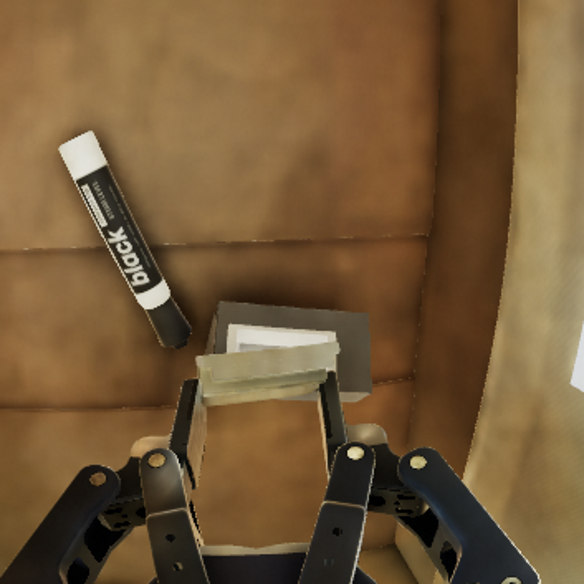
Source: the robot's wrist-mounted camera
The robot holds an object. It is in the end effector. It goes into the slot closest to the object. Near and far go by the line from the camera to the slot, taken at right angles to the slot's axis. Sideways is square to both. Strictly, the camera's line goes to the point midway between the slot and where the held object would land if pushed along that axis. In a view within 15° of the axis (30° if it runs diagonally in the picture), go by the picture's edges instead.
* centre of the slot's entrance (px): (282, 352)
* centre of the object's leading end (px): (253, 376)
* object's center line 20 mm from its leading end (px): (262, 378)
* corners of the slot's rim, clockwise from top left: (237, 328), (327, 335), (327, 376), (234, 370)

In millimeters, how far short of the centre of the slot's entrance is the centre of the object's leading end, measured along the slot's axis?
Can't tell exactly from this far: probably 32 to 56 mm. A closer look would help.
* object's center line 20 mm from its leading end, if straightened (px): (259, 363)
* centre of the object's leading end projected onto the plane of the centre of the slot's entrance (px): (245, 393)
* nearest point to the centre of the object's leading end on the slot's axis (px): (296, 329)

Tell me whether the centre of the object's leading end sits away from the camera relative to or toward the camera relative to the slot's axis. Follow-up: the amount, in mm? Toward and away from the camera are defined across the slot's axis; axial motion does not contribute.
toward, 25.9 mm

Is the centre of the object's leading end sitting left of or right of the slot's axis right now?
left

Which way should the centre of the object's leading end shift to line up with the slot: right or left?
right

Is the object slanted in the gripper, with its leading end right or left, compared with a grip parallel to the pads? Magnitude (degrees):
left, 13°

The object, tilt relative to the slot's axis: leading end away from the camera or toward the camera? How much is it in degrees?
away, 12°

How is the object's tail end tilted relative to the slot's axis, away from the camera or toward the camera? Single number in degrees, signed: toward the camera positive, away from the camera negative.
12

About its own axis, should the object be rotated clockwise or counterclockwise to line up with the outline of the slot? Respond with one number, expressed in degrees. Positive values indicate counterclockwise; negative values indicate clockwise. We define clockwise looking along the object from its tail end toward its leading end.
-11

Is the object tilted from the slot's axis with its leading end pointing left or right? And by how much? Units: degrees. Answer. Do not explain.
left, 10°

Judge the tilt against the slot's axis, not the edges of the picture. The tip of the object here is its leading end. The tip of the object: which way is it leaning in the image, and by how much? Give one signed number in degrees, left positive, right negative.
10°
